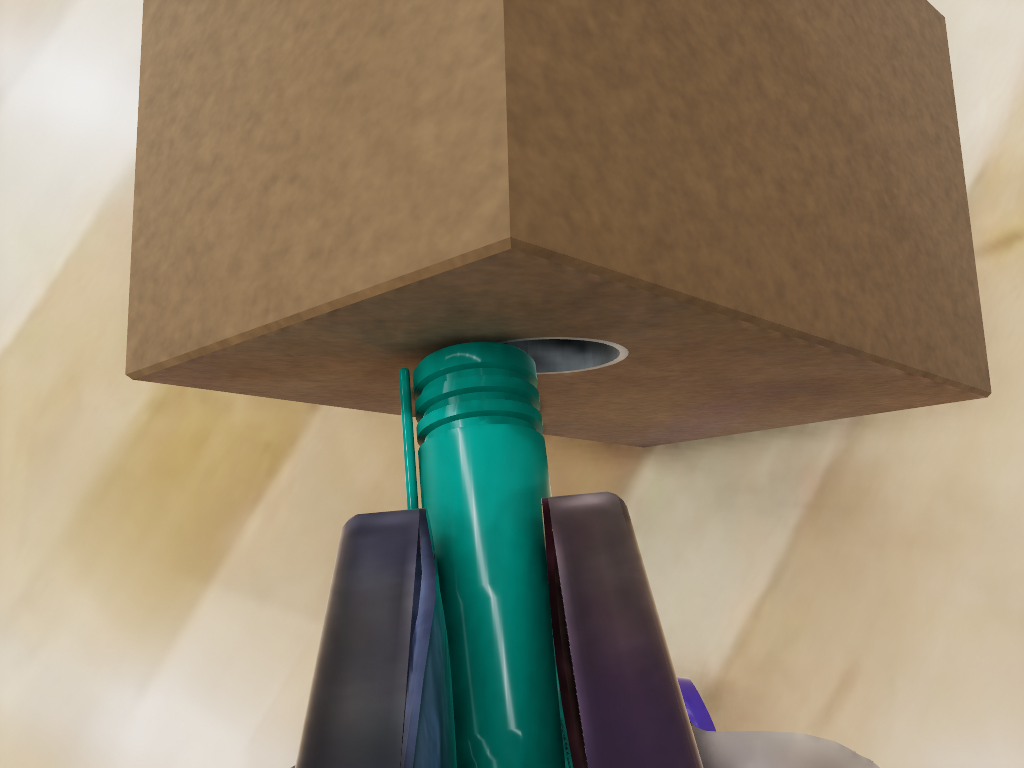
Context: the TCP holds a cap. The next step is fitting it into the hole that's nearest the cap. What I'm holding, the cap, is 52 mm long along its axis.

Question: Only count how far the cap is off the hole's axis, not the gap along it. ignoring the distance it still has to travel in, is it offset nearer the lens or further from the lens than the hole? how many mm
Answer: nearer the lens, 3 mm

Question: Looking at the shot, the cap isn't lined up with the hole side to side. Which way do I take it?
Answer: Right

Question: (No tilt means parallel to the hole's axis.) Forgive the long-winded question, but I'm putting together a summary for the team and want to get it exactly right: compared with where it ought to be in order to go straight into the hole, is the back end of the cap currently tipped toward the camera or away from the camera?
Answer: Toward

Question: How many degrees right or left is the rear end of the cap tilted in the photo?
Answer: 5° right.

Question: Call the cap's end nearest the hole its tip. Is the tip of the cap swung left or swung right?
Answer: It's swung left.
